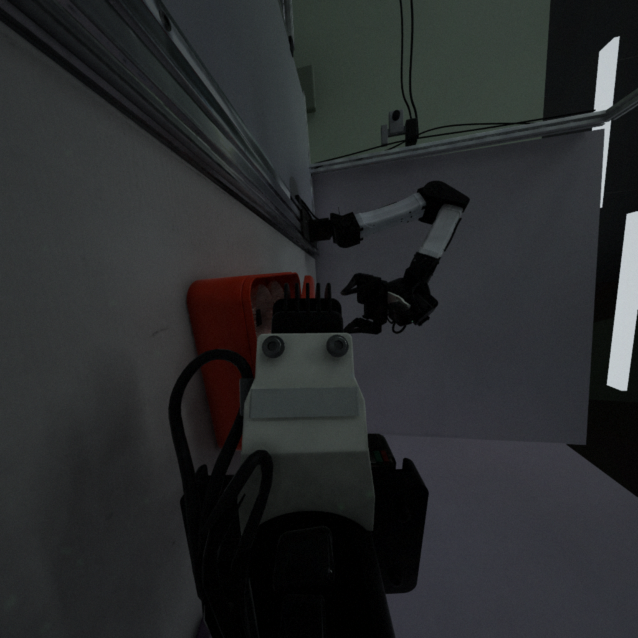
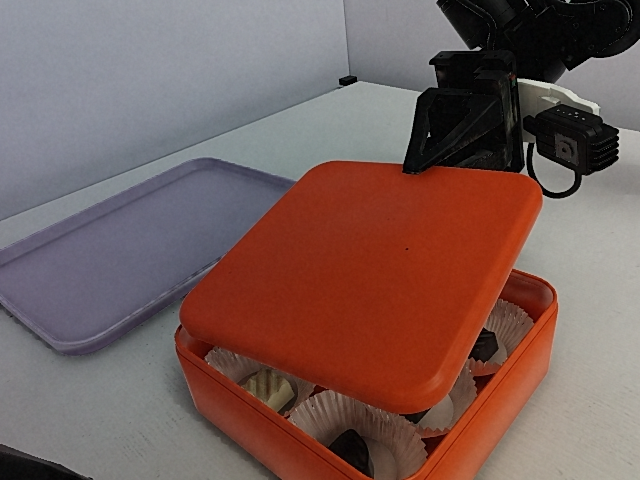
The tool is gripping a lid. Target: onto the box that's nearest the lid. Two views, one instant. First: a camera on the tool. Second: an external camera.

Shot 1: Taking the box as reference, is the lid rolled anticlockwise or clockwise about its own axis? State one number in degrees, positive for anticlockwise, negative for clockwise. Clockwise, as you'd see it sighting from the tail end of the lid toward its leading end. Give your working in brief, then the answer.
Across its leading end, its midline runs from x=302, y=286 to x=306, y=420
Matched to the box, that would run from x=303, y=284 to x=306, y=426
So it's rolled about 8° anticlockwise
Final answer: 8
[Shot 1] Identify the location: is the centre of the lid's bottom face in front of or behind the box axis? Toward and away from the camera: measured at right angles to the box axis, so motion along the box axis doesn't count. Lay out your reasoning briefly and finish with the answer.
Shot 1: leading end at x=305, y=361, box at x=289, y=344
Shot 2: leading end at x=360, y=257, box at x=362, y=310
Let g be the gap along the axis, d the offset away from shot 1's camera, and s the offset downward in shot 1
s ≈ 21.4 mm
In shot 1 it looks 18.6 mm out along the axis: 0.95 g + 0.3 d - 0.01 s = 18.6
In shot 2 it looks 1.6 mm across the axis (right is positive): -0.9 d - 0.44 s = 1.6
Solving: g = 23.7 mm, d = -12.2 mm
Final answer: in front
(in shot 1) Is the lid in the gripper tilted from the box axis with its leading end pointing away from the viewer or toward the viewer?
toward
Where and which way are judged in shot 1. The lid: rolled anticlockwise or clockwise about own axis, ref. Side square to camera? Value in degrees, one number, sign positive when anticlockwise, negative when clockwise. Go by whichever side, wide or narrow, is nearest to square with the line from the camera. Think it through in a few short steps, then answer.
Across its leading end, its midline runs from x=302, y=286 to x=306, y=420
Square to the camera, that would run from x=304, y=288 to x=305, y=444
So it's rolled about 31° anticlockwise
Final answer: 31
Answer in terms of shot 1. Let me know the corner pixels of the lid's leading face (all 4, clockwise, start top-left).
x=305, y=272, x=307, y=378, x=305, y=495, x=297, y=315
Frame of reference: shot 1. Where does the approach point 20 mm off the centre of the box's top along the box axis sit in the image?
x=304, y=344
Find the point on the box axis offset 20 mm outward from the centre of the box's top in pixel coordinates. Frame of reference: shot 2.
x=360, y=285
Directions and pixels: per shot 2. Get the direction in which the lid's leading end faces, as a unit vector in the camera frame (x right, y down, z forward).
[0.29, 0.76, 0.58]
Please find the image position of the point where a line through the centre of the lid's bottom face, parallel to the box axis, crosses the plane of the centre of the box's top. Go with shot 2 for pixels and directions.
x=363, y=286
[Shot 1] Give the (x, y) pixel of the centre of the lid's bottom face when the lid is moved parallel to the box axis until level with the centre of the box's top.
x=286, y=361
